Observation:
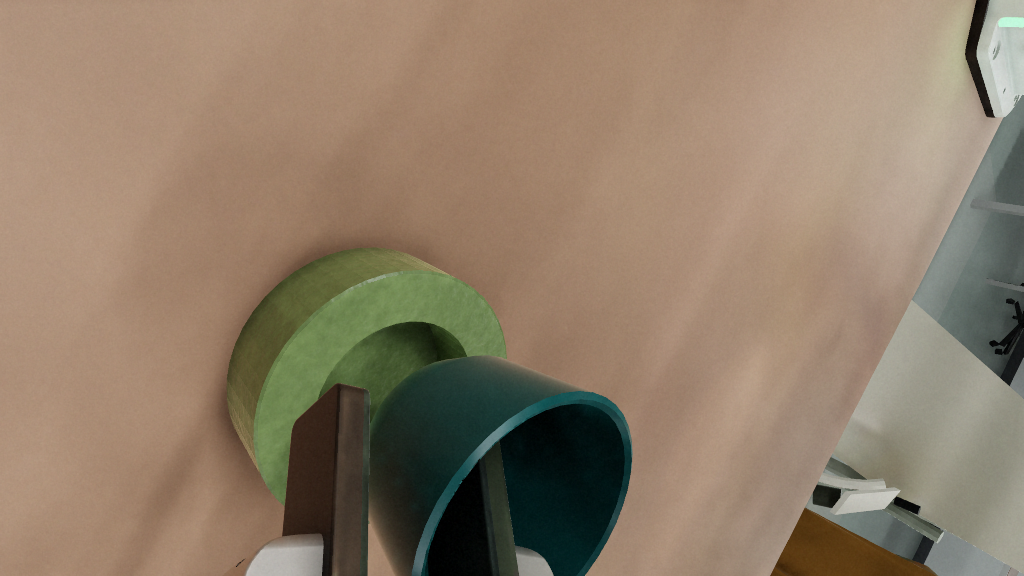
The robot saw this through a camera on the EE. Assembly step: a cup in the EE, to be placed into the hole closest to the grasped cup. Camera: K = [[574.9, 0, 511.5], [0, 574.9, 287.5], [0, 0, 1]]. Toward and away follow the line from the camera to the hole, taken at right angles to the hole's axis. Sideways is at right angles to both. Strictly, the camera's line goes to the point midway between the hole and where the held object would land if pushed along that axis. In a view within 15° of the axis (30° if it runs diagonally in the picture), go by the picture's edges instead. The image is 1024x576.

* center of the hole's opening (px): (399, 403)
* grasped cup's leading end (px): (436, 431)
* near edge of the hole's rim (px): (345, 353)
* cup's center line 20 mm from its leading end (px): (476, 468)
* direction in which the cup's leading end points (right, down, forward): [-0.62, -0.29, 0.73]
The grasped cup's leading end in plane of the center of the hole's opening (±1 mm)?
no
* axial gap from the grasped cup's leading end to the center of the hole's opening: 38 mm
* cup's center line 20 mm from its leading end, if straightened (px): (476, 467)
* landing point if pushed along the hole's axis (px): (376, 377)
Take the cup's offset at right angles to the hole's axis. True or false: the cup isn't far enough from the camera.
True
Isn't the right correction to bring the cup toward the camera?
No
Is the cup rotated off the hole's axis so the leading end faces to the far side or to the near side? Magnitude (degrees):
0 degrees
